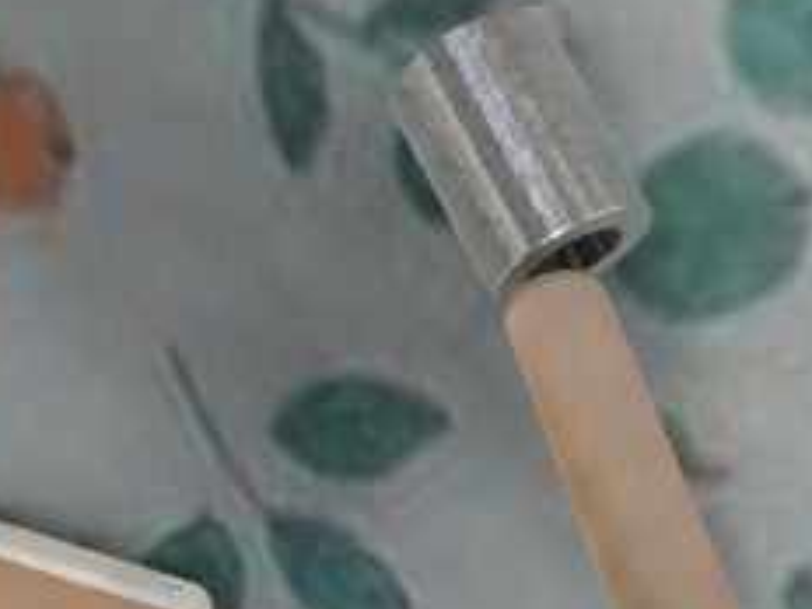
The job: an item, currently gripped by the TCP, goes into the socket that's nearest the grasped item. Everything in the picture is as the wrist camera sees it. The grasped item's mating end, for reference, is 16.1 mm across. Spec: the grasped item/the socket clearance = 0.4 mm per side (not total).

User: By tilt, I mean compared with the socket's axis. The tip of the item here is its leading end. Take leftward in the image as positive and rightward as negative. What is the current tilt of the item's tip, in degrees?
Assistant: -6°
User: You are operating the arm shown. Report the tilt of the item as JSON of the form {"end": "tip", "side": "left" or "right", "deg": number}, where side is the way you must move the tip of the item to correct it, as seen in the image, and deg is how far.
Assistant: {"end": "tip", "side": "left", "deg": 6}
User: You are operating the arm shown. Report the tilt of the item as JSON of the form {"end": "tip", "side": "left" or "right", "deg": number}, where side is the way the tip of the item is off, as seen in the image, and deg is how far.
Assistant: {"end": "tip", "side": "right", "deg": 6}
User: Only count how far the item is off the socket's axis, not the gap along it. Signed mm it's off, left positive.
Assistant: 5.8 mm
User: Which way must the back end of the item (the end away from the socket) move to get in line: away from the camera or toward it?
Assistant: Away from the camera
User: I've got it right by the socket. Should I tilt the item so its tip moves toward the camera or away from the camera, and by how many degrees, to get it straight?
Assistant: Tip toward the camera, 20°
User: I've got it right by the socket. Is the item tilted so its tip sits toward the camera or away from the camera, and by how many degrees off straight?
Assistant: Tip away from the camera, 20°
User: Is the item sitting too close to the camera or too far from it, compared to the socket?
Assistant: Too close
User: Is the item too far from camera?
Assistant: No
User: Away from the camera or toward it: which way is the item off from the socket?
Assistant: toward
